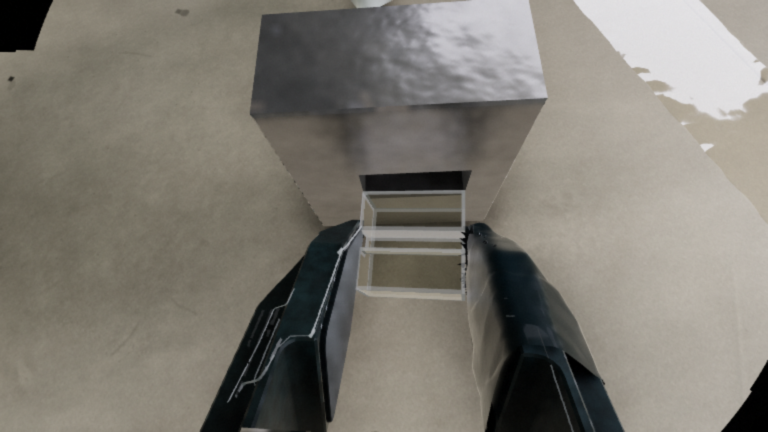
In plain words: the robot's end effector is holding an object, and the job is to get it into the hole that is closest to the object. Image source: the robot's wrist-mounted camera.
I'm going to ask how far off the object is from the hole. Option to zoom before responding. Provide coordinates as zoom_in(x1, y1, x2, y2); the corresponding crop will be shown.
zoom_in(310, 130, 520, 340)
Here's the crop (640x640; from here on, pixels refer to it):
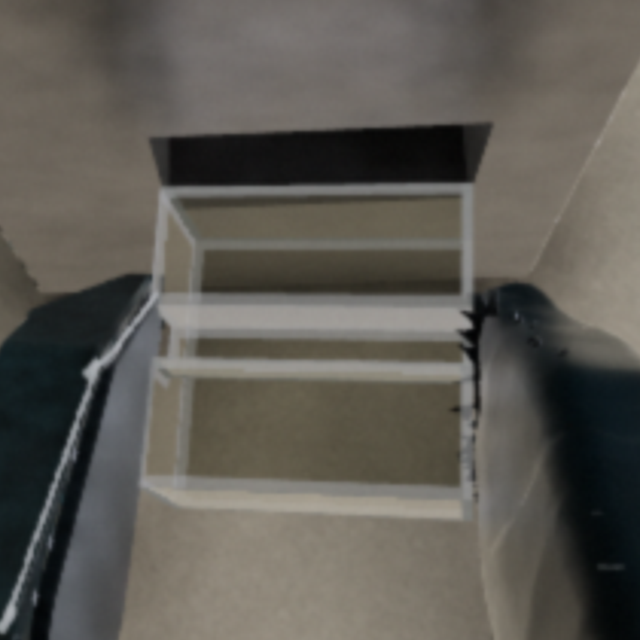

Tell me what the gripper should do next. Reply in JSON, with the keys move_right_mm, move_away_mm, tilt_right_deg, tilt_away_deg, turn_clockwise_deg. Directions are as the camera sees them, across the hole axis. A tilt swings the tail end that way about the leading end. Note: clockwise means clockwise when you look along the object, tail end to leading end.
{"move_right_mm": -0.1, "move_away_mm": -4.5, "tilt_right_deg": 5, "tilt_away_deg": -2, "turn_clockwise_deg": 7}

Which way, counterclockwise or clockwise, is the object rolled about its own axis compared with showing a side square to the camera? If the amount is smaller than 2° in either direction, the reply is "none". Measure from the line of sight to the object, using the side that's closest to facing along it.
counterclockwise

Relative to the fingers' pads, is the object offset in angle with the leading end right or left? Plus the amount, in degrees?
0°

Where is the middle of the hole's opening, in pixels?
(318, 169)

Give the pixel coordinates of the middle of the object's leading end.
(322, 214)

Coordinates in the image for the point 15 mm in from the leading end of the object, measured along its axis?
(315, 364)

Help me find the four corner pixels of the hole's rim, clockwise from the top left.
(148, 137), (493, 122), (469, 197), (168, 210)

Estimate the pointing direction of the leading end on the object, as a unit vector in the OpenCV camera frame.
[0.07, -0.95, 0.31]

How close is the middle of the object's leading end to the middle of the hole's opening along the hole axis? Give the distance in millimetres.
2.7 mm

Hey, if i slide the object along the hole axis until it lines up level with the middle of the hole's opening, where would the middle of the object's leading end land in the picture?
(321, 188)
